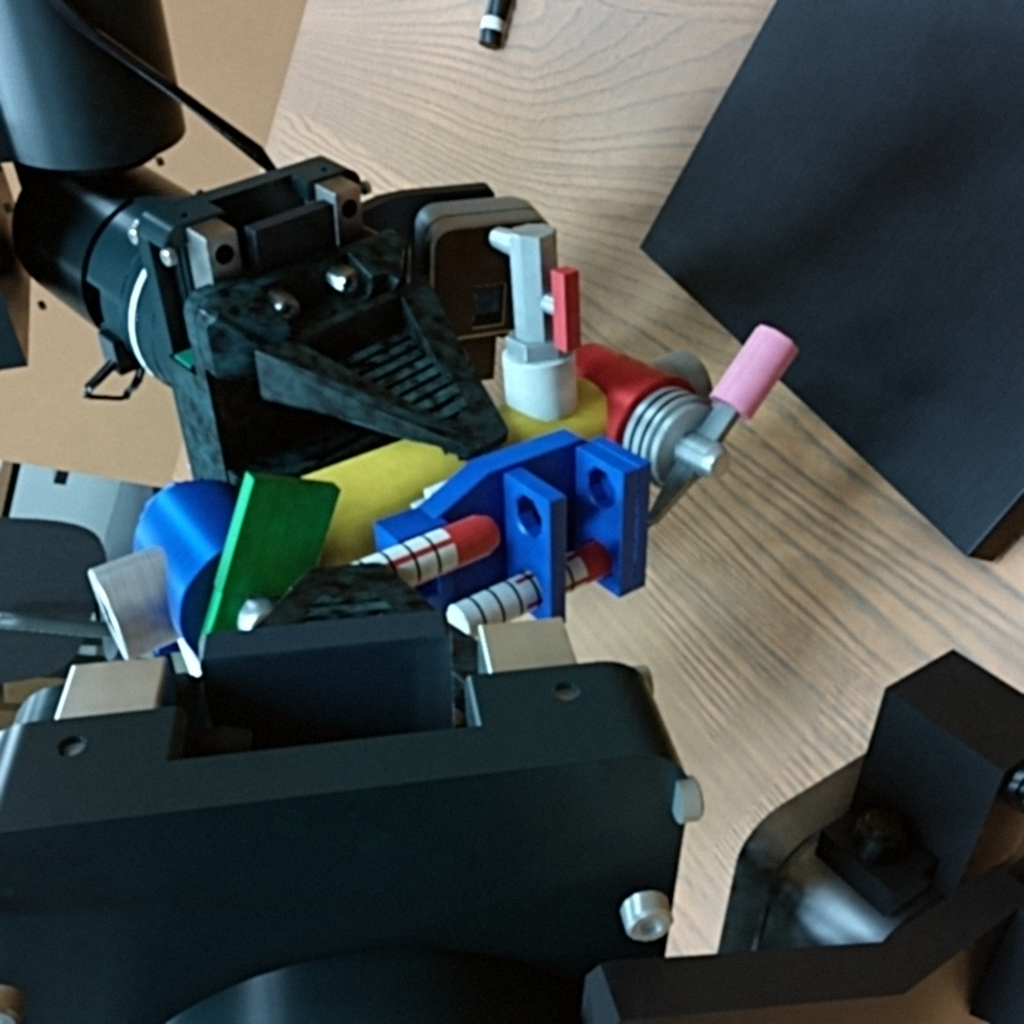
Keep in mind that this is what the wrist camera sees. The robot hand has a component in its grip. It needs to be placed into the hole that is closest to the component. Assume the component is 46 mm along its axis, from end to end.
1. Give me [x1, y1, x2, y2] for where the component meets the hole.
[380, 430, 620, 670]
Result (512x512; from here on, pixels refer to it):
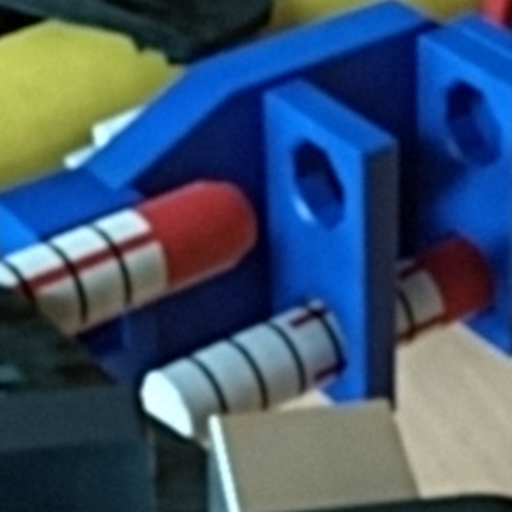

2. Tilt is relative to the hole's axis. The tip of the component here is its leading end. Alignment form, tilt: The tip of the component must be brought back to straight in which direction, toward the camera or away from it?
The tip must be brought back 3° toward the camera.

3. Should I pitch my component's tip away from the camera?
No.

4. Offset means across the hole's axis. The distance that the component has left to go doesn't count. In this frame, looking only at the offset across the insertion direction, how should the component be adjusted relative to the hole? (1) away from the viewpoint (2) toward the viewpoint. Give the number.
1

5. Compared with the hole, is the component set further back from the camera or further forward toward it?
Further forward

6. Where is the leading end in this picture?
(237, 215)

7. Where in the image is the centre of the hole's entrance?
(315, 185)

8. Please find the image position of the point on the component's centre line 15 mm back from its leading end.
(114, 265)

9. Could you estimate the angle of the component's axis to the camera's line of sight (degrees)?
60

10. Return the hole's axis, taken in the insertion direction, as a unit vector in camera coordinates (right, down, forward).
[0.82, -0.33, 0.47]

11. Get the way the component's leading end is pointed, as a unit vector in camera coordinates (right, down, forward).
[0.79, -0.32, 0.52]

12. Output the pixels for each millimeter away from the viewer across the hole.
4.5

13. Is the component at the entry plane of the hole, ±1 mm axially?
no

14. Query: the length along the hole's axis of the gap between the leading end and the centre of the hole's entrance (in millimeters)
11
